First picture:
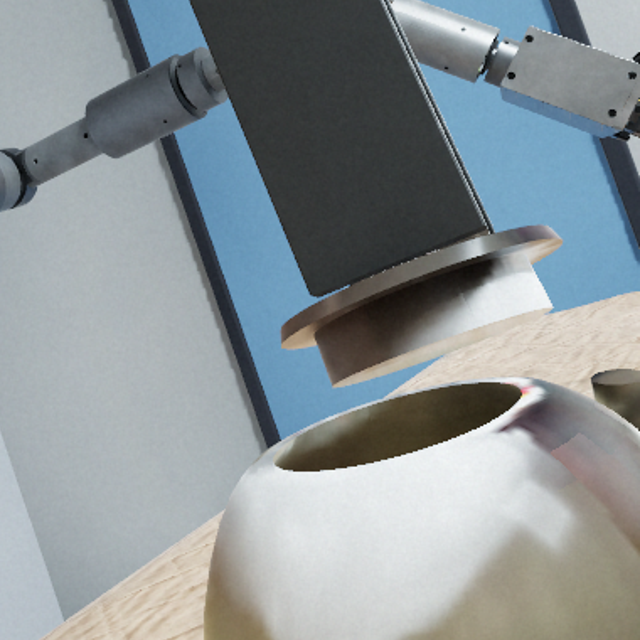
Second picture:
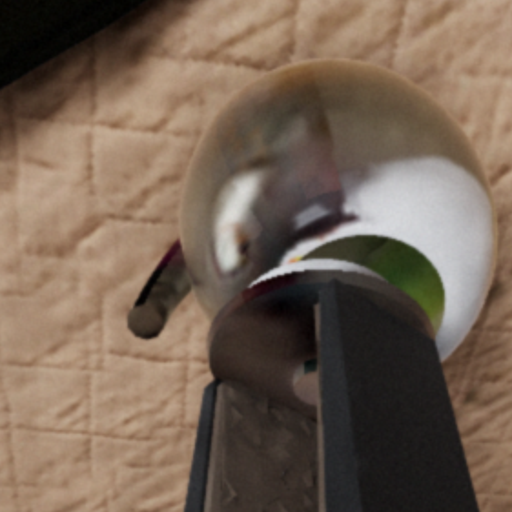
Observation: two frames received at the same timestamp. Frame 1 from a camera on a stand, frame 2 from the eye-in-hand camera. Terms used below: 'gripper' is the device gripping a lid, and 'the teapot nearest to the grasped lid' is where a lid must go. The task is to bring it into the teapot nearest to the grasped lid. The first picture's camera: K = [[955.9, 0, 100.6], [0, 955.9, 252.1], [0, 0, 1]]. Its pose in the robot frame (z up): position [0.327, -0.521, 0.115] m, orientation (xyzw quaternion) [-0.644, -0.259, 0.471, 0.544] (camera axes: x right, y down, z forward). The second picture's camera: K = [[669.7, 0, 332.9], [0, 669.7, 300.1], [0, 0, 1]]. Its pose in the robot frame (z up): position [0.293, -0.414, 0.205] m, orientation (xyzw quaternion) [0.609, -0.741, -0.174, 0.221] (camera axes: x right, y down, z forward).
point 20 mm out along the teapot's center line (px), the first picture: (350, 305)
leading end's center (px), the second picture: (320, 322)
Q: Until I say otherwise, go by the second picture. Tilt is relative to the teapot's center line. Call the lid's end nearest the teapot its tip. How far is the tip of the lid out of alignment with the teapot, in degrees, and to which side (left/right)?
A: 7 degrees, right
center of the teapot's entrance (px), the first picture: (392, 424)
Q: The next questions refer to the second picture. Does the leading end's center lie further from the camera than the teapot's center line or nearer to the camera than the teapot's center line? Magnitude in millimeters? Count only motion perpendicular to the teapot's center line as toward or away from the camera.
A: nearer, 6 mm
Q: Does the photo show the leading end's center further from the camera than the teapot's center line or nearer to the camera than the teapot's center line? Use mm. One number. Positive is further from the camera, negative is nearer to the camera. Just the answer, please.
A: -6
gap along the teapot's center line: 9 mm
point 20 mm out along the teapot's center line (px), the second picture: (374, 367)
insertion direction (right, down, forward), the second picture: [-0.12, -0.53, 0.84]
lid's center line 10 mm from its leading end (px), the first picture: (414, 290)
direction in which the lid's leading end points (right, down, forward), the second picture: [-0.04, -0.71, 0.71]
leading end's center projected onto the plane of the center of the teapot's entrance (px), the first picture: (458, 403)
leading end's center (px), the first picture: (439, 349)
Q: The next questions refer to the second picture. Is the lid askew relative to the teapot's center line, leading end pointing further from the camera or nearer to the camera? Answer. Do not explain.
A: nearer
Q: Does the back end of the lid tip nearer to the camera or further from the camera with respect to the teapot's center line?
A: further
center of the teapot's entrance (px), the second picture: (359, 313)
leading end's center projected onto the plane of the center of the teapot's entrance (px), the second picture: (316, 299)
